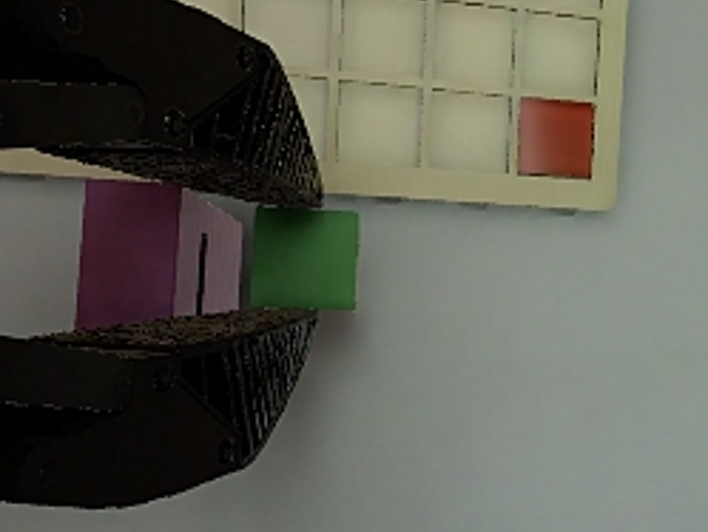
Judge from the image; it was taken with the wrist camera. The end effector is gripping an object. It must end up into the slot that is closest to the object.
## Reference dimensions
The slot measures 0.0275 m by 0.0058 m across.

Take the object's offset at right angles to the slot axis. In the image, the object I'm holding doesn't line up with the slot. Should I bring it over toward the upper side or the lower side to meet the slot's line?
lower

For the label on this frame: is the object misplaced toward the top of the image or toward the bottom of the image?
Top

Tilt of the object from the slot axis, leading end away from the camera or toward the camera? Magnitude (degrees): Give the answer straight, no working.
away, 5°

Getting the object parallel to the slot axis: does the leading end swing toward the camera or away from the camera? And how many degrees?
toward, 5°

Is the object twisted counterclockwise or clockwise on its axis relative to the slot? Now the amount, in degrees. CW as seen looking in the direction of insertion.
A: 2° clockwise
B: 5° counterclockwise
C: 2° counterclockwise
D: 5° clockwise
B

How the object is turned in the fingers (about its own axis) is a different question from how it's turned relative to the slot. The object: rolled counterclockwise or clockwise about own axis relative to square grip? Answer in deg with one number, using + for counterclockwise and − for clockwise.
1

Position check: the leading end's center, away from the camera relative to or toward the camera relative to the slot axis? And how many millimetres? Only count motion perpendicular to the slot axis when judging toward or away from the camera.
Hard to tell from this view: somewhere between 11 mm toward and 1 mm away. I'd look again from closer, or from another side.

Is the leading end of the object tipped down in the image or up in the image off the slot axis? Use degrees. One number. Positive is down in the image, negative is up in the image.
0

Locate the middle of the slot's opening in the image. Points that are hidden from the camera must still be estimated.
(200, 291)

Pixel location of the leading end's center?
(254, 256)

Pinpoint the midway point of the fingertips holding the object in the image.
(303, 258)

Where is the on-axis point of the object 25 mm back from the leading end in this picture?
(356, 261)

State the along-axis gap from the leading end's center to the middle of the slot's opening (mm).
13 mm

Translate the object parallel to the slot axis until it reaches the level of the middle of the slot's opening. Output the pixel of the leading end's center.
(197, 253)
